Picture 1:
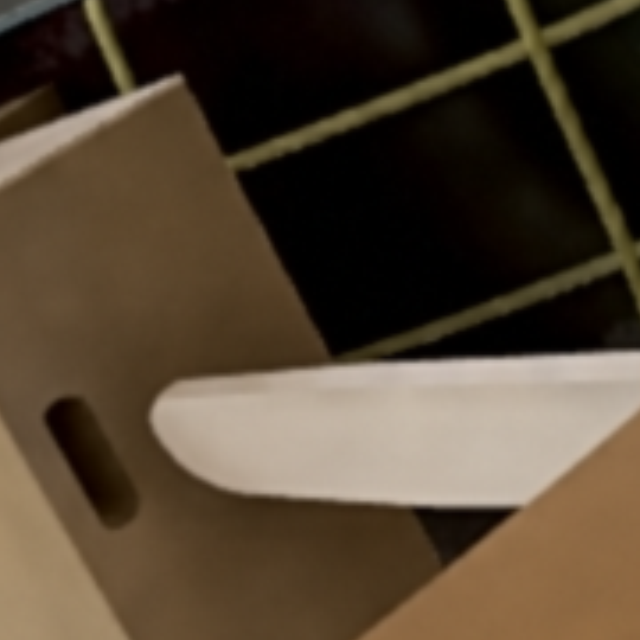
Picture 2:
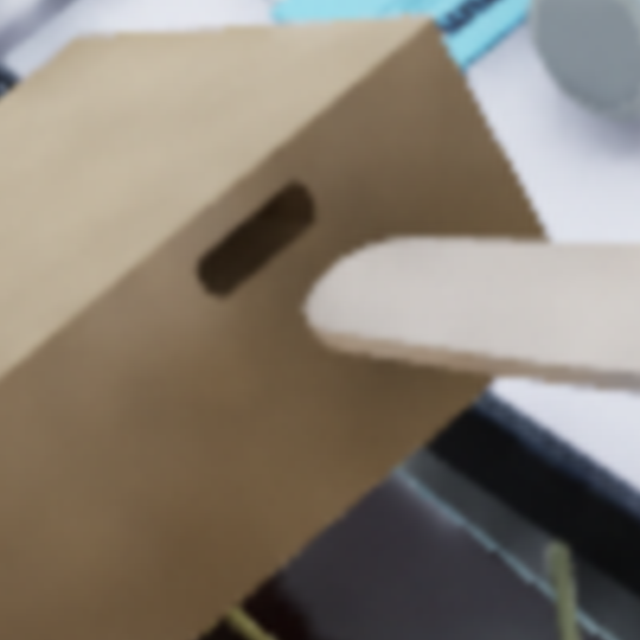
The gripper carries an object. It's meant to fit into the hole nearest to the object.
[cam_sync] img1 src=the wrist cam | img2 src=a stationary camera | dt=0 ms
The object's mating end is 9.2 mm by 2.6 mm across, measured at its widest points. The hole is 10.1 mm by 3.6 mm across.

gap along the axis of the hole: 5.7 mm
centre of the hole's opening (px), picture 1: (93, 461)
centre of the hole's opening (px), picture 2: (257, 240)
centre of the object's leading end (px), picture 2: (326, 291)

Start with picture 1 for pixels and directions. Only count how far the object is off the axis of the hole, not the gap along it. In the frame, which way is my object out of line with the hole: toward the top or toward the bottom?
top
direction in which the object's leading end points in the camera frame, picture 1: [-0.47, 0.19, 0.86]

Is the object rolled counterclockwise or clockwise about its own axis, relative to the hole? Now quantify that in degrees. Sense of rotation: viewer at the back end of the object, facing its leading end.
counterclockwise, 9 deg

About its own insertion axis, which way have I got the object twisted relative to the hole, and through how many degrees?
Counterclockwise, through 9 degrees.
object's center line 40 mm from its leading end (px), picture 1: (549, 426)
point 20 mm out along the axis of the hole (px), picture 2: (444, 263)

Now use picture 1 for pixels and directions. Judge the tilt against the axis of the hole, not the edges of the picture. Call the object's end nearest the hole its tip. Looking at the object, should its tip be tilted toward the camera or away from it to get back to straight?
toward

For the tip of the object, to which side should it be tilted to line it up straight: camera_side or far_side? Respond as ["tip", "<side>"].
["tip", "camera_side"]

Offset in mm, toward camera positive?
-3.3 mm
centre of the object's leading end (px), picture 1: (174, 435)
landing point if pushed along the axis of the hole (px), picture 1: (134, 437)
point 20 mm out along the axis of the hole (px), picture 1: (248, 457)
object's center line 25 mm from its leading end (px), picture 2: (587, 312)
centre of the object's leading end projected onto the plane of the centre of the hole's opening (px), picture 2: (278, 284)
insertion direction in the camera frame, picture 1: [-0.52, 0.20, 0.83]
